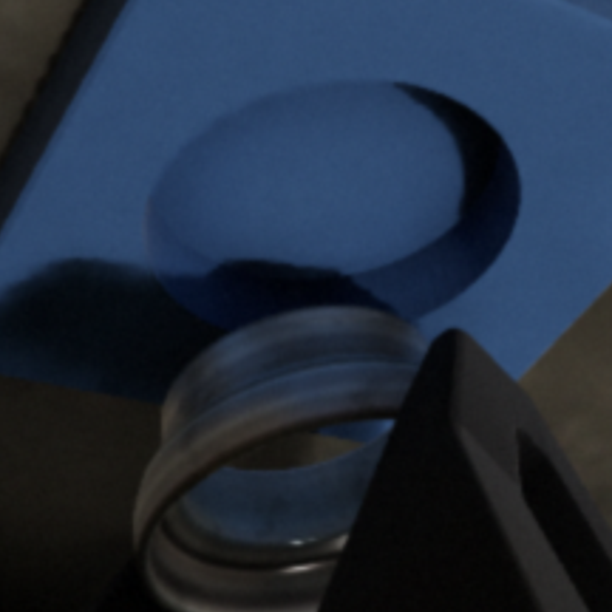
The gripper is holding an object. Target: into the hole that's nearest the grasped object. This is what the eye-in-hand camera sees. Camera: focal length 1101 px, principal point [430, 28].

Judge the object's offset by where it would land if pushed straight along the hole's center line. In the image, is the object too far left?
Yes
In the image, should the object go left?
No
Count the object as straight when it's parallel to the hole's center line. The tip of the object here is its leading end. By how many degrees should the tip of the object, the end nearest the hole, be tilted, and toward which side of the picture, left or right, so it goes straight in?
5° to the right
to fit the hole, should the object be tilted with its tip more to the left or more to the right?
right
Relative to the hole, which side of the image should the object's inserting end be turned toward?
Right
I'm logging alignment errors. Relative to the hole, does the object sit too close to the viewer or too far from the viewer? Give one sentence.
It sits too far from the viewer.
